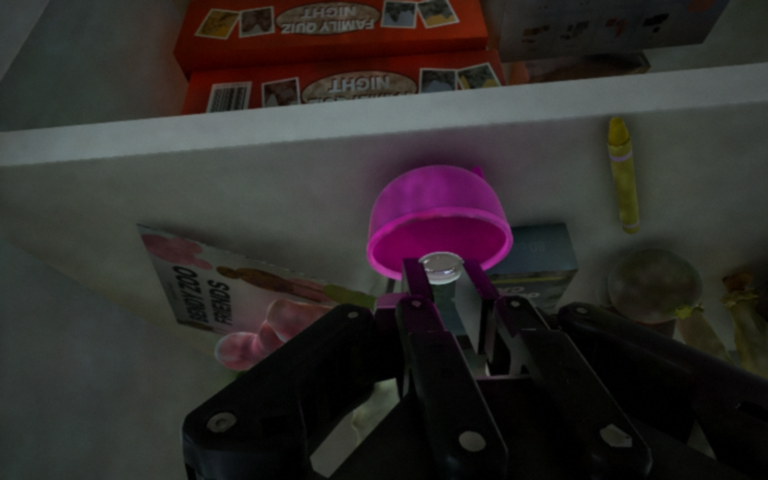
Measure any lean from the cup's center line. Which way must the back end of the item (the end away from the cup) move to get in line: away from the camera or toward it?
Away from the camera
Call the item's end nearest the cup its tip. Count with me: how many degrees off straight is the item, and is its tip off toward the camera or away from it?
3 degrees, away from the camera.
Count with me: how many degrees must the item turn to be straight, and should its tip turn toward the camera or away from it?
3 degrees, toward the camera.
